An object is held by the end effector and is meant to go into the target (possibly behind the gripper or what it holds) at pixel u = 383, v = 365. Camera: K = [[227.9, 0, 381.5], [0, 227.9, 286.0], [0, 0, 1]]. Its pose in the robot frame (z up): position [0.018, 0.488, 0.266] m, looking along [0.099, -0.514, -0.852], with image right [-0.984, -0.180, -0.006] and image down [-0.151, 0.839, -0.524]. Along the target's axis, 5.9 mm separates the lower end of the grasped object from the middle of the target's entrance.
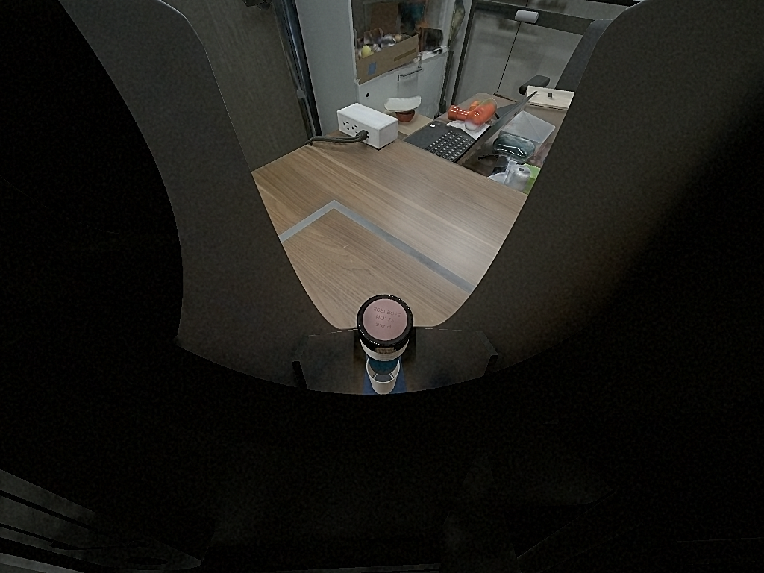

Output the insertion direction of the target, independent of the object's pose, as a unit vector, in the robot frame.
[0.00, 0.00, -1.00]

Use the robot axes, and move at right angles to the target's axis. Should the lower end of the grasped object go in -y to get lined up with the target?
No

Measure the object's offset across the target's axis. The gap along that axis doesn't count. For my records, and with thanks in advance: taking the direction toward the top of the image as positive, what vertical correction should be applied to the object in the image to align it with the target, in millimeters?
-1.6 mm

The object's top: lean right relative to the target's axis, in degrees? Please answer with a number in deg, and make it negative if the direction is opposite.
1

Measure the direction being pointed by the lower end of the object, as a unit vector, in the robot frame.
[0.01, -0.03, -1.00]

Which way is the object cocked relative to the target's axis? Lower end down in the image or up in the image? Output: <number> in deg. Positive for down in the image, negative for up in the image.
-2

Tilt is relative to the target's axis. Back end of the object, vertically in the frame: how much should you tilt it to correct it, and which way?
2°, up

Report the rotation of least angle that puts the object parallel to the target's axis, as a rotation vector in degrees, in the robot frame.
[2, 1, 0]

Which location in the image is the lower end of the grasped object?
(383, 359)

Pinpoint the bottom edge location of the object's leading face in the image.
(383, 375)

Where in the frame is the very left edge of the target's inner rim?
(367, 365)

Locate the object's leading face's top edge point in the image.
(383, 345)

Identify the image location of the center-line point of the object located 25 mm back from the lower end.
(383, 347)

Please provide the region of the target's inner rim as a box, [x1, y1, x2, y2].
[367, 349, 398, 381]

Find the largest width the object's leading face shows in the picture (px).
30

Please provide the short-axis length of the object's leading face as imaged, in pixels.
29

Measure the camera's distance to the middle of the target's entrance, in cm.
13.7 cm

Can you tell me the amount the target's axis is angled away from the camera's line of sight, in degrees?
12

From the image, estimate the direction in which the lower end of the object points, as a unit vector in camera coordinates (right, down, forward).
[0.00, 0.50, 0.87]

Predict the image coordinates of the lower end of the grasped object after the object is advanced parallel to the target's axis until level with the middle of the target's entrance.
(383, 362)

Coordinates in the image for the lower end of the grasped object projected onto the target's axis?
(383, 362)
